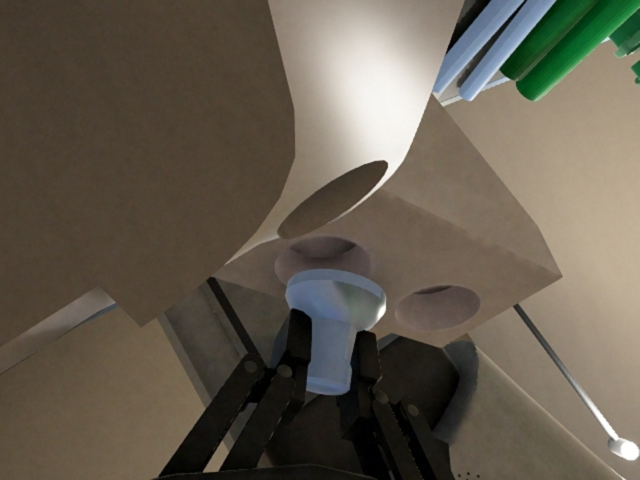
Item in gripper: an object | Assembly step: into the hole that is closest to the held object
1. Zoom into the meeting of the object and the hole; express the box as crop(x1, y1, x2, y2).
crop(230, 150, 460, 380)
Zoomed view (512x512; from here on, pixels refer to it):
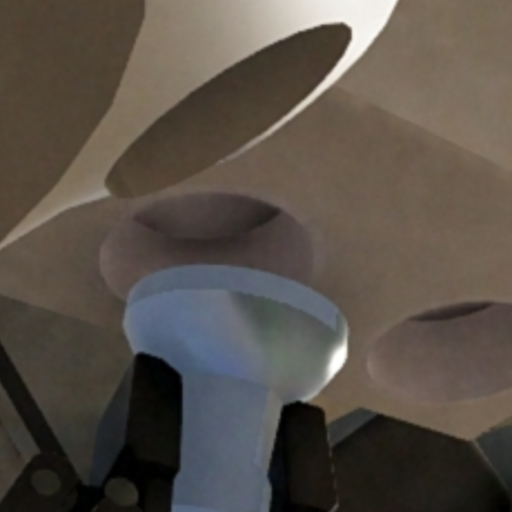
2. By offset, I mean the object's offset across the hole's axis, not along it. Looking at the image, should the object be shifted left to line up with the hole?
Yes
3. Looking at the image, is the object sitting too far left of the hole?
No
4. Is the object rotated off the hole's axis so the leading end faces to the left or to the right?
right
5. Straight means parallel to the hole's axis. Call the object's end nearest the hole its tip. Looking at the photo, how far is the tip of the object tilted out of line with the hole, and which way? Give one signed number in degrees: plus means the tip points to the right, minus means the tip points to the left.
10.7°
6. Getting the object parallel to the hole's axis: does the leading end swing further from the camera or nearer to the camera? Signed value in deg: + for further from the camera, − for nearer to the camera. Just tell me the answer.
8.4
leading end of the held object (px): (236, 319)
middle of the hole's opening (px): (206, 263)
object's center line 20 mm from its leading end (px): (217, 441)
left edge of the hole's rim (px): (99, 268)
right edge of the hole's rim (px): (314, 259)
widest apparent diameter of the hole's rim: 214 px
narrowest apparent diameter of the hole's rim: 130 px
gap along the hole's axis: 11.3 mm
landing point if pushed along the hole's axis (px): (233, 262)
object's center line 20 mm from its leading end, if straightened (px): (242, 434)
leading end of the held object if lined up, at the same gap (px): (208, 320)
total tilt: 13.6°
